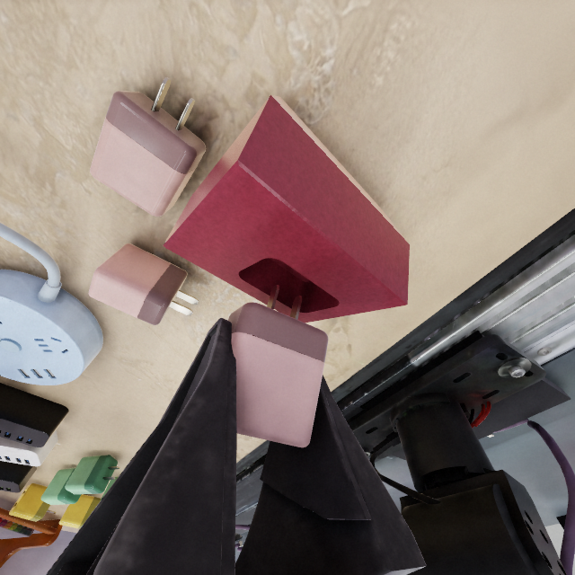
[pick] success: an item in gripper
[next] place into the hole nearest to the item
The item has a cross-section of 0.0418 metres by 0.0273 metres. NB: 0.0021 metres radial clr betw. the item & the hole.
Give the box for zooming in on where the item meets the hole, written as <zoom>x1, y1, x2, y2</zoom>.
<zoom>170, 220, 430, 480</zoom>
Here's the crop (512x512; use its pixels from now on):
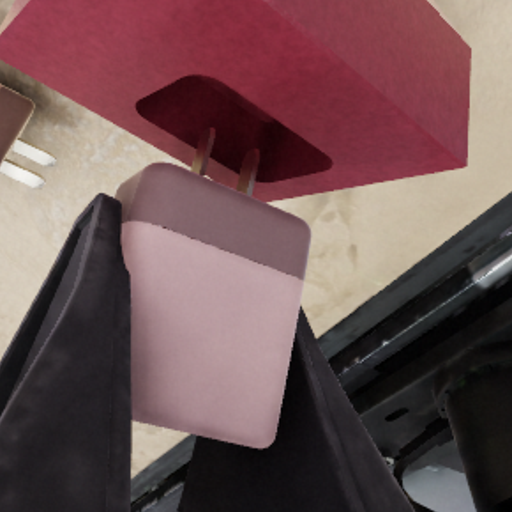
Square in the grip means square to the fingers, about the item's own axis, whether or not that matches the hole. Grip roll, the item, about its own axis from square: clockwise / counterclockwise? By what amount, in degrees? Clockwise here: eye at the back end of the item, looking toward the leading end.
Counterclockwise, 10 degrees
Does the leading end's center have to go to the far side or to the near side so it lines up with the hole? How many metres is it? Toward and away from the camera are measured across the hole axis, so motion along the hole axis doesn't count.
0.000 m
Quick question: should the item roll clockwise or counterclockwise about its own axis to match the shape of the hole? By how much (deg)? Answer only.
Clockwise, 11 degrees
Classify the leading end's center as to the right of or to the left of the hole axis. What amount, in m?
0.000 m
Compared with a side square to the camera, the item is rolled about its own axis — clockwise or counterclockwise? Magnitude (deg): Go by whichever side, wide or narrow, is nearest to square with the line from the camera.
Clockwise, 24 degrees
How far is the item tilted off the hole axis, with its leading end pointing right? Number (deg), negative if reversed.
-1
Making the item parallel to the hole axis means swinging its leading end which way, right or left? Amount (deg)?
Right, 1 degree
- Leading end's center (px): [231, 140]
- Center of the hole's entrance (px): [234, 137]
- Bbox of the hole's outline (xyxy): [125, 67, 344, 185]
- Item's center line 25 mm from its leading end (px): [206, 238]
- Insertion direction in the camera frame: [0.24, -0.86, 0.46]
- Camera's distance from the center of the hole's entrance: 12.8 cm
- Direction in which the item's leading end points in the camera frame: [0.22, -0.87, 0.44]
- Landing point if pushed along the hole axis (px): [232, 136]
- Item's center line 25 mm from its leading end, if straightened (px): [204, 237]
